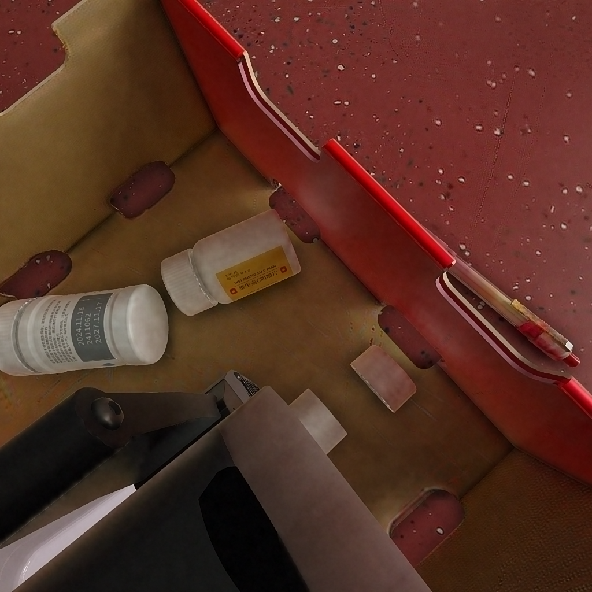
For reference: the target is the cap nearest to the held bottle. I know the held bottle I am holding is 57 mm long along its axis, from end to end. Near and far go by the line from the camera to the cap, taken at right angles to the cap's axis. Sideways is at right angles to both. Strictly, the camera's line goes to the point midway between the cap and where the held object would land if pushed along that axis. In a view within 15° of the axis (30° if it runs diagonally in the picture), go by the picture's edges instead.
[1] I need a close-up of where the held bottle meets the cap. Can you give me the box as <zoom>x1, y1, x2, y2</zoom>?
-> <zoom>290, 310, 440, 460</zoom>
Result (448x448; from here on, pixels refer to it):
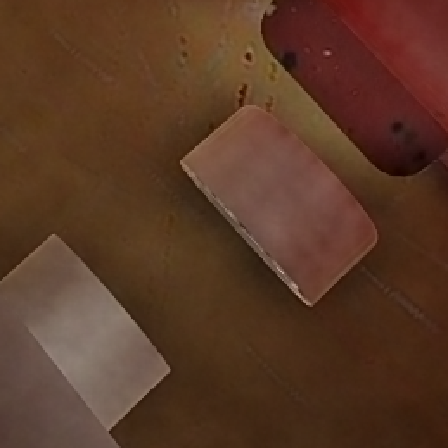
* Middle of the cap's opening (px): (242, 232)
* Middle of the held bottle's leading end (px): (110, 300)
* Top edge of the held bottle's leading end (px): (53, 234)
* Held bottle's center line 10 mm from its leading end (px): (60, 346)
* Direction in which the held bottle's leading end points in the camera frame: [0.76, -0.62, 0.20]
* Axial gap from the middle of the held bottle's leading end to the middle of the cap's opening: 22.4 mm
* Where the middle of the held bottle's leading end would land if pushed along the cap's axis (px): (219, 202)
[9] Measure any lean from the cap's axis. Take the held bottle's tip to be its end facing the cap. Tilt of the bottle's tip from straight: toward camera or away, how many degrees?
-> Away, 9.4°
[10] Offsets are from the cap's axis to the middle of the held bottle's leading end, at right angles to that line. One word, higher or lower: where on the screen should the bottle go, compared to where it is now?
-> lower
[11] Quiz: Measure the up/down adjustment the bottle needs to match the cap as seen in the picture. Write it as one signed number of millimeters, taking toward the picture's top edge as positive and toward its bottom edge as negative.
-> -5.8 mm
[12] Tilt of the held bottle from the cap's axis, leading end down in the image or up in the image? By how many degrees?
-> Up, 1.0 degrees
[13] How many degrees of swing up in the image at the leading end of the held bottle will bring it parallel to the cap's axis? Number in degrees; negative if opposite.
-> -1.0
